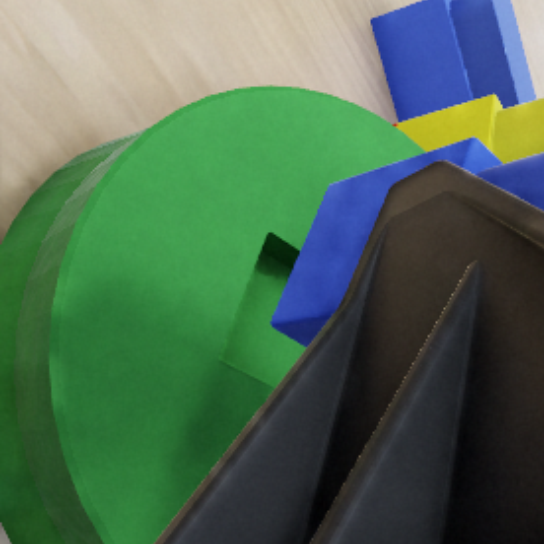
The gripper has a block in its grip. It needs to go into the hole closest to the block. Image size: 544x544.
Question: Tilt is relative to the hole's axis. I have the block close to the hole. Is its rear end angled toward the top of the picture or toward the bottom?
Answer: Bottom

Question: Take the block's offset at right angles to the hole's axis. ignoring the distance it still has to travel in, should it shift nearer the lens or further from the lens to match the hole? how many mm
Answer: further from the lens, 16.0 mm
